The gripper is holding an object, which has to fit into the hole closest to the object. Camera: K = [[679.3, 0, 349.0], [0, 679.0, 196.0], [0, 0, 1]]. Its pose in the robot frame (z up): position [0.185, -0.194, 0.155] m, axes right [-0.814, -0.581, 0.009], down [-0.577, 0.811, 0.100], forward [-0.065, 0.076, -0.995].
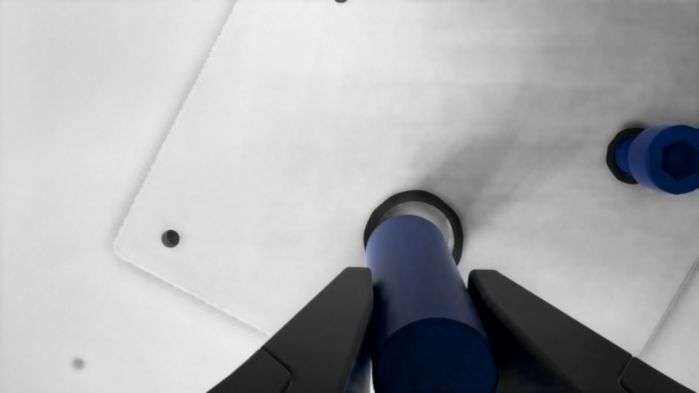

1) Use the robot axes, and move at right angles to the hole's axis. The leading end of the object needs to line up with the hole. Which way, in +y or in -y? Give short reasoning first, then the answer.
Move right ≈ 2.3 mm, along [-0.81, -0.58, 0.00]
Move down in the image ≈ -0.9 mm, along [-0.58, 0.81, 0.00]
y: 2.3 × -0.58 + -0.9 × 0.81 = -2.1 mm
Answer: -y
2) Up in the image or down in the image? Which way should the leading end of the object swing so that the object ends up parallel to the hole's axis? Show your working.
Leading end at (406, 253)
30 mm back along its center line: (421, 315)
If it were straight, that would be at (424, 289)
The difference has a component of 26.8 px down in the image
At about 6.35 px/mm, that's 26.8 / 6.35 = 4.2 mm
Its tail end leans asin(4.2 / 30) = 8° that way, so its leading end points up in the image
Answer: down
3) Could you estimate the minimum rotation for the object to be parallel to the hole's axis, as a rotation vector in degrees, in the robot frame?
[7, 4, 0]
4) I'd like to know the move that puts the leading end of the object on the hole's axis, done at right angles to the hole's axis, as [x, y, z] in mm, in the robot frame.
[-1.4, -2.1, 0.0]
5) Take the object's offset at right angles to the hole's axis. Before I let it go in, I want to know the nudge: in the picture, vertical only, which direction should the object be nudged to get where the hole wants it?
Up
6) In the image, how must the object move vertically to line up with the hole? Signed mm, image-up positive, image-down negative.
+0.9 mm
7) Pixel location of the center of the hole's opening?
(413, 241)
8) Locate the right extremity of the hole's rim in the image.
(454, 241)
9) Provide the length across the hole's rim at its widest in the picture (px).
82 px
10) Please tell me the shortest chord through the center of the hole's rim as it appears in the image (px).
79 px
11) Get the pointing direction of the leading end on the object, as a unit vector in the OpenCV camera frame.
[0.01, -0.24, 0.97]
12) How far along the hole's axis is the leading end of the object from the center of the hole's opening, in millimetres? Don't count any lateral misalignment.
Can't tell exactly when looking along the axis: probably 0 to 16 mm. A look from the side would settle it.
